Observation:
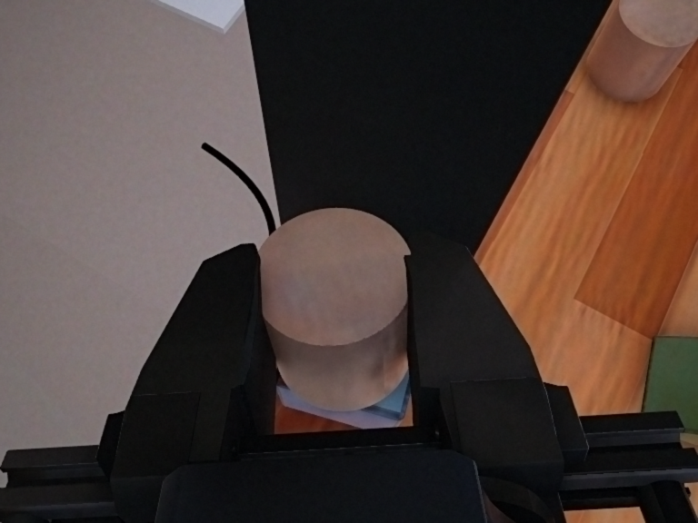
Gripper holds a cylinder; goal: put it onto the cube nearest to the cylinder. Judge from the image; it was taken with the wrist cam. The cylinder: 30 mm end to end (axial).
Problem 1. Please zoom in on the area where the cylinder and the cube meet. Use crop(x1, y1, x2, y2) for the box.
crop(110, 153, 480, 523)
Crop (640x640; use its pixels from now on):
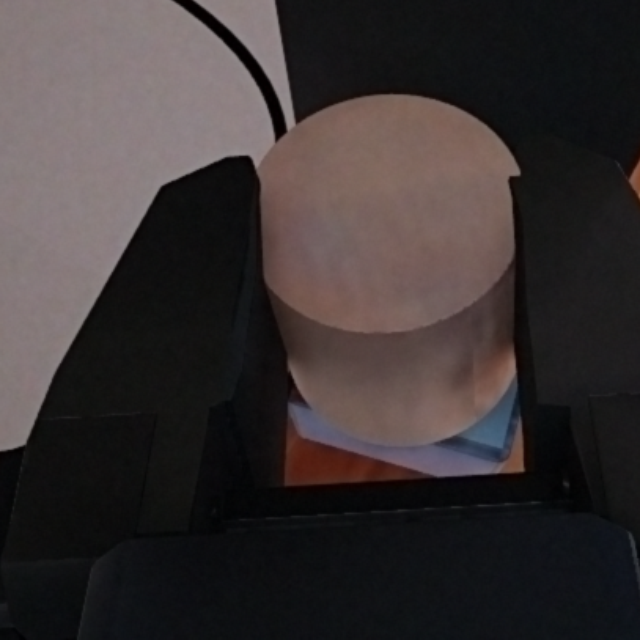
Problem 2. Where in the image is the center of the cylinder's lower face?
x=404, y=335
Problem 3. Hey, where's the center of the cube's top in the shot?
x=424, y=319
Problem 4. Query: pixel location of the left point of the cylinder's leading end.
x=287, y=339
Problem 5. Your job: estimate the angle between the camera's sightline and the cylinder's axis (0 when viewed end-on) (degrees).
27
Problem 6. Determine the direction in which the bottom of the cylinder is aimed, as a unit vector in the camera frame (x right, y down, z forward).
[0.06, 0.56, 0.83]
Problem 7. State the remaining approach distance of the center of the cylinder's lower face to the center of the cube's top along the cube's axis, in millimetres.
6.5 mm
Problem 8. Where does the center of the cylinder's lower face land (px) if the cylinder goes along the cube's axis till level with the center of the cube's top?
x=403, y=347
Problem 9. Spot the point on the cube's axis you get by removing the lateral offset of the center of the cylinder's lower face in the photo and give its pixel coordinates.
x=426, y=305
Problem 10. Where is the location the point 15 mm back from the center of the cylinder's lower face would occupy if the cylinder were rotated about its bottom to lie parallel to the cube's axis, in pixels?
x=407, y=301
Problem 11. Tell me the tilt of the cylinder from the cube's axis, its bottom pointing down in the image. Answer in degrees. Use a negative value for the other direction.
+12
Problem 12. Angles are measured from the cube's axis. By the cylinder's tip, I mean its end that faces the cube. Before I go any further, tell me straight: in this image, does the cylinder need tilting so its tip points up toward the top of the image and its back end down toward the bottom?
Yes
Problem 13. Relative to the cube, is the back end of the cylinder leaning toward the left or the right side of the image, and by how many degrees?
Toward the left side, 5 degrees
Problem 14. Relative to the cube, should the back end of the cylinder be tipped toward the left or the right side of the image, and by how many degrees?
Toward the right side, 5 degrees
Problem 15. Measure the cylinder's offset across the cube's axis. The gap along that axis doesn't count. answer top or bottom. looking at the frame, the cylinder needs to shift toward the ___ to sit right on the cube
top
